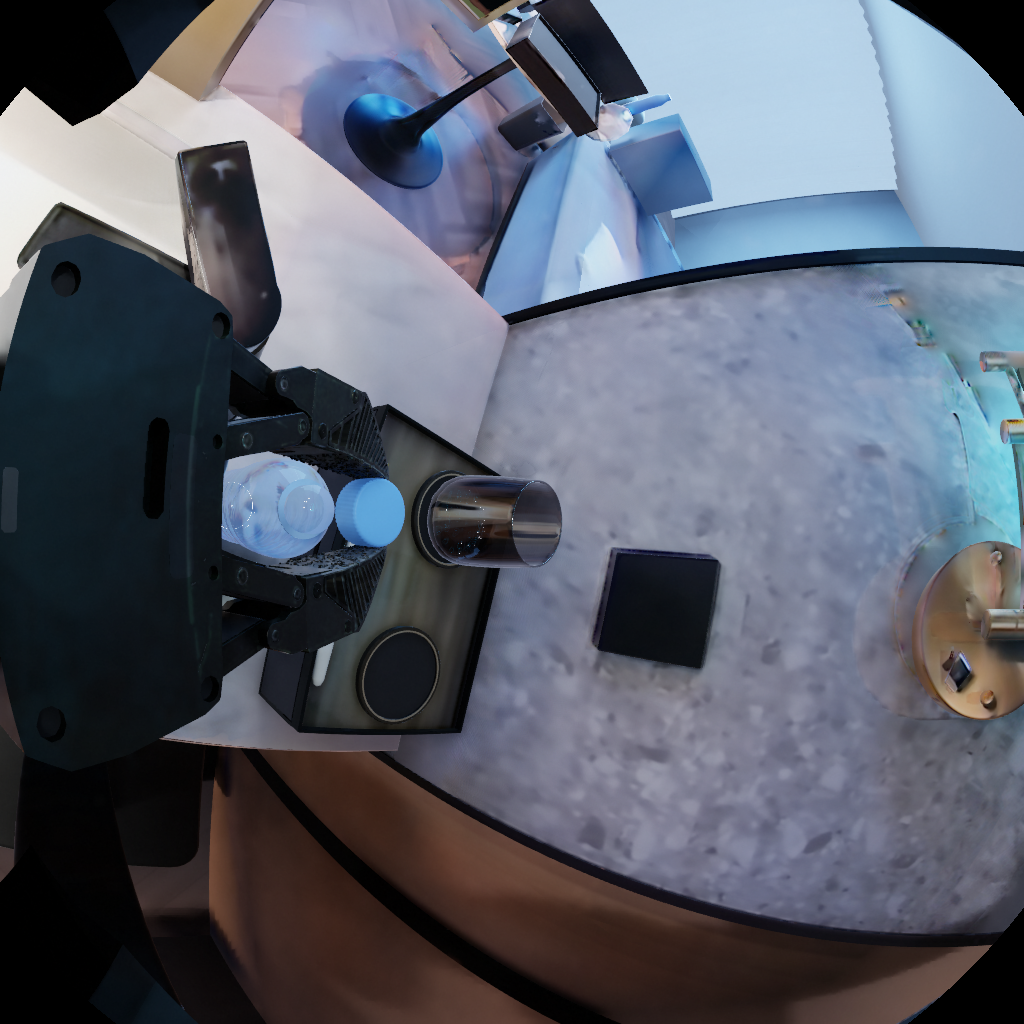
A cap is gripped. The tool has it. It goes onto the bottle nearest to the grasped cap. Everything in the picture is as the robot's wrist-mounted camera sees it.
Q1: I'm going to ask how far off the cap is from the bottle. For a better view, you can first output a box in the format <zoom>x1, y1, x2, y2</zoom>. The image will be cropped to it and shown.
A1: <zoom>260, 430, 440, 610</zoom>
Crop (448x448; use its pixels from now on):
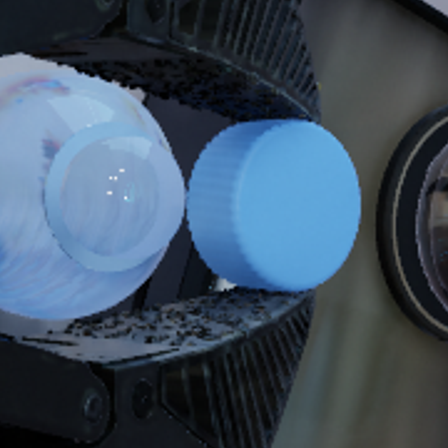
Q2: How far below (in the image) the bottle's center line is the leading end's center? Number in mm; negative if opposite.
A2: 0
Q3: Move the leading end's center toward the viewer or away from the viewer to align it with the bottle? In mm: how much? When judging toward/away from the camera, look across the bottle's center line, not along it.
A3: 7 mm toward
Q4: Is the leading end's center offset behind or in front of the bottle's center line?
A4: behind
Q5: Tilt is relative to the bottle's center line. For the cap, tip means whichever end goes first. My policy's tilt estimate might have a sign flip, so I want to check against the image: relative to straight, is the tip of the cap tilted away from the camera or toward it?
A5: The tip is tilted toward the camera.
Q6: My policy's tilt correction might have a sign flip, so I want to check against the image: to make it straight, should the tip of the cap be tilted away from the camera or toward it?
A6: The tip should be tilted away from the camera.
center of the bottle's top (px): (133, 197)
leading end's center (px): (253, 204)
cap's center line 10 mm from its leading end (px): (287, 205)
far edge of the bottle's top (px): (185, 200)
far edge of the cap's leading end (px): (314, 207)
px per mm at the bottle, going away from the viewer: 4.2
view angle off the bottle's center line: 26°
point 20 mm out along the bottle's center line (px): (177, 199)
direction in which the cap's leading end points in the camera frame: [-0.84, -0.01, 0.54]
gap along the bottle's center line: 37 mm
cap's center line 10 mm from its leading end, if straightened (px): (282, 206)
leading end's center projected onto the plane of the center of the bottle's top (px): (162, 200)
